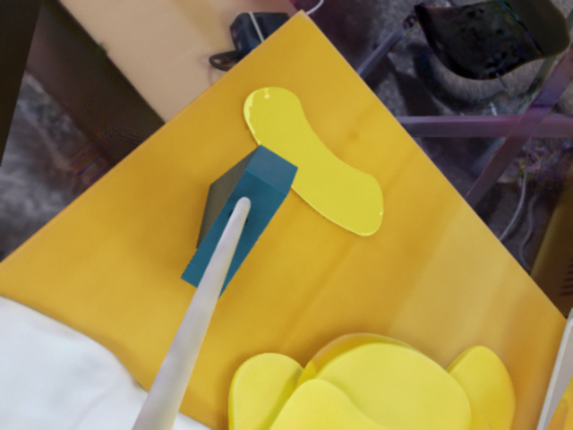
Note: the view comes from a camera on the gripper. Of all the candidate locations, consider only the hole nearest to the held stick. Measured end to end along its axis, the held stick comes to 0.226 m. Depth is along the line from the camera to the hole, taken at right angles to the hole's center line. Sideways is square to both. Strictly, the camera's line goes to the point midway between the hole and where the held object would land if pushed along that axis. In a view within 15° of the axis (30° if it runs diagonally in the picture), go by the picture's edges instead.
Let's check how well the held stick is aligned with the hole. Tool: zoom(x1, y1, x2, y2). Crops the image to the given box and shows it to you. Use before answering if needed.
zoom(180, 130, 280, 230)
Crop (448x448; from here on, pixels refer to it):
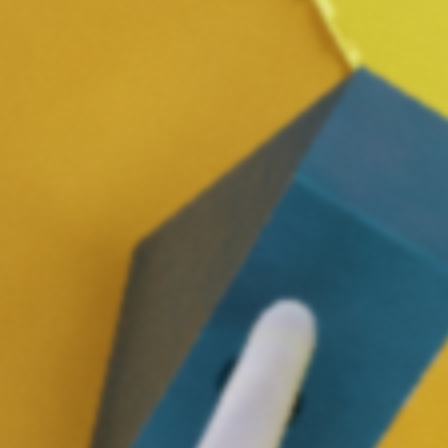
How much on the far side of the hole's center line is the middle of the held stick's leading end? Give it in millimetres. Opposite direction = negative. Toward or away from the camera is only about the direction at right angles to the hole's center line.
-9
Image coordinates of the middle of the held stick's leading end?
(292, 317)
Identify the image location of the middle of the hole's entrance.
(258, 394)
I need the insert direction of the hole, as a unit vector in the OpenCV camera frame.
[0.16, -0.43, 0.89]
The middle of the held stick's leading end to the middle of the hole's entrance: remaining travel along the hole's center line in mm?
2 mm
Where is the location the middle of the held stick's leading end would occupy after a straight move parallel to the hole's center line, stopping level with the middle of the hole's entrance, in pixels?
(297, 308)
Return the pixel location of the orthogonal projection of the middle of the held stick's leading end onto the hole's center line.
(253, 404)
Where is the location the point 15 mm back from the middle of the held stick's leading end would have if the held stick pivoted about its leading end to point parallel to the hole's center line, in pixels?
(248, 398)
